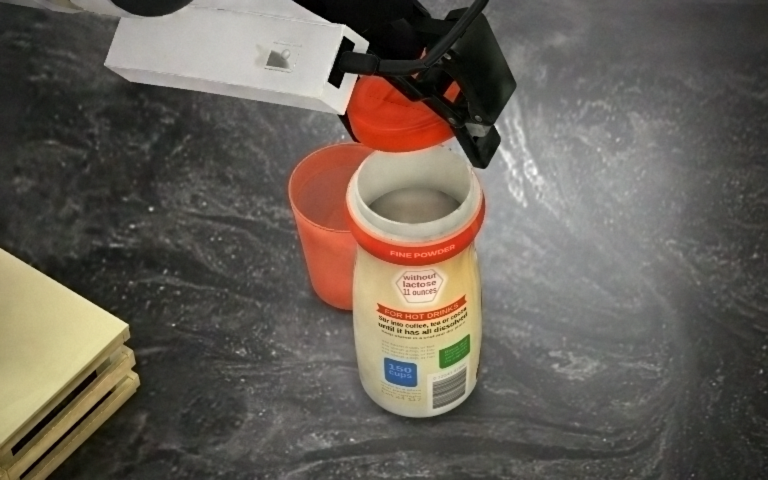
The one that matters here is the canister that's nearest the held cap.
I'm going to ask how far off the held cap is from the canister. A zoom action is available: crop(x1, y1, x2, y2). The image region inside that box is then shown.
crop(310, 30, 550, 270)
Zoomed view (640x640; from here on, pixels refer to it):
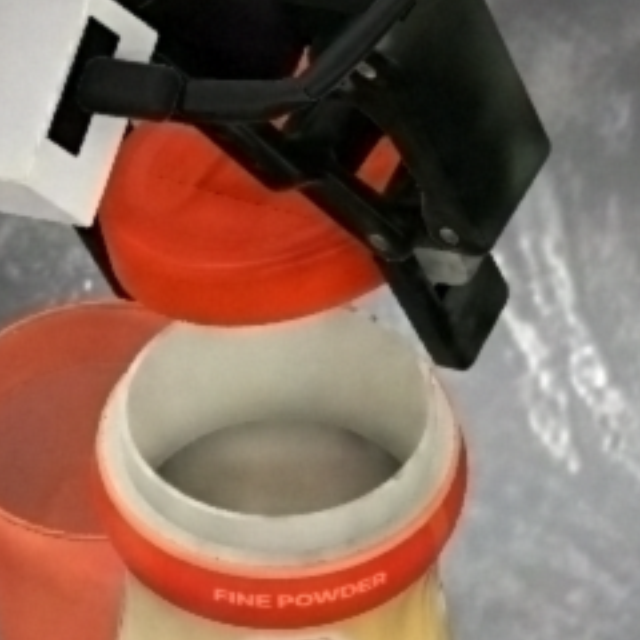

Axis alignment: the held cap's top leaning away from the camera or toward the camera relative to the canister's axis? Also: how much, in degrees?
8.6° away

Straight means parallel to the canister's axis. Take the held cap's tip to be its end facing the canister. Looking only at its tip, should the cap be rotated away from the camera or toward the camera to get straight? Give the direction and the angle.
Away from the camera, 8.6°

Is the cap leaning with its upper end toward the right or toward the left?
Its upper end is leaning toward the left.

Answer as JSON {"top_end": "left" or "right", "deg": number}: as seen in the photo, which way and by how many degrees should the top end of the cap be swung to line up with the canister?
{"top_end": "right", "deg": 13.2}

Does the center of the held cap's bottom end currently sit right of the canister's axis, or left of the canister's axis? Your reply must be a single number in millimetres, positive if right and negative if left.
3.7

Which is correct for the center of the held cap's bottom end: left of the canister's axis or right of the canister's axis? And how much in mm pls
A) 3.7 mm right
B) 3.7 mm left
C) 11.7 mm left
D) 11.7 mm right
A

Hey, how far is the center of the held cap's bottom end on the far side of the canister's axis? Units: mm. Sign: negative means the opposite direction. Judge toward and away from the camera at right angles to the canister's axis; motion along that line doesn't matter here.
23.1

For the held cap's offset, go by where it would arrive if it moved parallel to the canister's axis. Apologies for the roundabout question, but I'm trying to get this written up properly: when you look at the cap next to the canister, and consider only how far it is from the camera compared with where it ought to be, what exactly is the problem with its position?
It's too far from the camera

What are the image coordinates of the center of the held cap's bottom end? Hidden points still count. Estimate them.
(289, 210)

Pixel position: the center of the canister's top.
(277, 404)

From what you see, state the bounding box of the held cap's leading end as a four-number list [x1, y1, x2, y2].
[111, 96, 469, 329]

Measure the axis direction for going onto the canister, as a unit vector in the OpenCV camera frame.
[0.04, 0.67, 0.74]

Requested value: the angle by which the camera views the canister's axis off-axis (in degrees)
43.7

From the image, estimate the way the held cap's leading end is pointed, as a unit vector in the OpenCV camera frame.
[0.26, 0.74, 0.61]

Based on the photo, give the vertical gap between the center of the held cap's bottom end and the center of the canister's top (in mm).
31.8

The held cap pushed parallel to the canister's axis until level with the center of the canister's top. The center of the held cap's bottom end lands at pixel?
(292, 322)

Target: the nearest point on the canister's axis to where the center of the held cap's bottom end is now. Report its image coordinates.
(273, 293)

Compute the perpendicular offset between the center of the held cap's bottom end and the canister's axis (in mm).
23.4
